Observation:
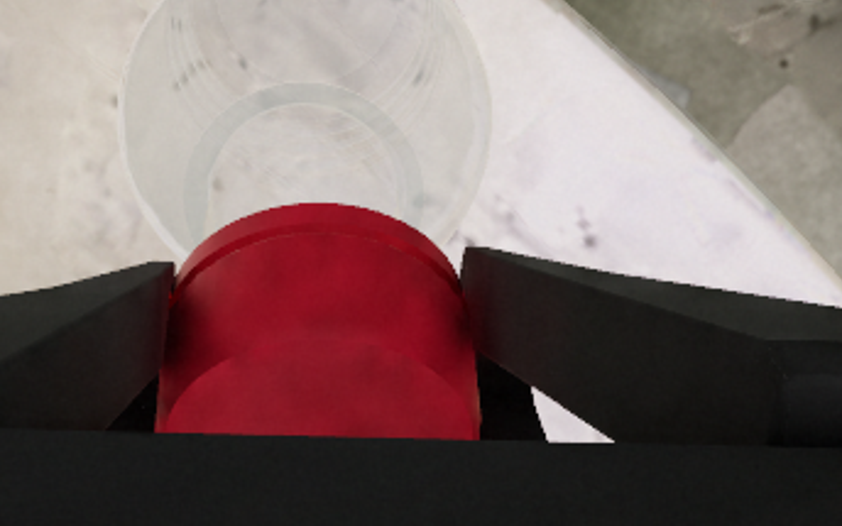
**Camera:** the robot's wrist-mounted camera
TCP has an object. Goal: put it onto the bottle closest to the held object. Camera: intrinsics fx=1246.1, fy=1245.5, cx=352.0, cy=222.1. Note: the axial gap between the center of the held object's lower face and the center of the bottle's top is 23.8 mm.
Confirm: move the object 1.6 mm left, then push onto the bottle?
No. Swing the object's rear end 21° closer to the camera, pivoting on its leading end. Then make that move, and guide it straight on.

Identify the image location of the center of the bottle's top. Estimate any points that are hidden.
(303, 241)

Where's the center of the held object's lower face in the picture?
(317, 317)

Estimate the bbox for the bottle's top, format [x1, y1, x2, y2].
[202, 145, 403, 333]

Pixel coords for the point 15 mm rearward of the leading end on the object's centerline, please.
(318, 425)

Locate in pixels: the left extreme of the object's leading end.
(167, 317)

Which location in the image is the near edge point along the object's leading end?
(319, 201)

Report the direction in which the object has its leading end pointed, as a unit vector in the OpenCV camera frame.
[-0.03, -0.64, 0.76]

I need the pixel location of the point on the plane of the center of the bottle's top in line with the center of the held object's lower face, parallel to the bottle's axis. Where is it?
(316, 240)
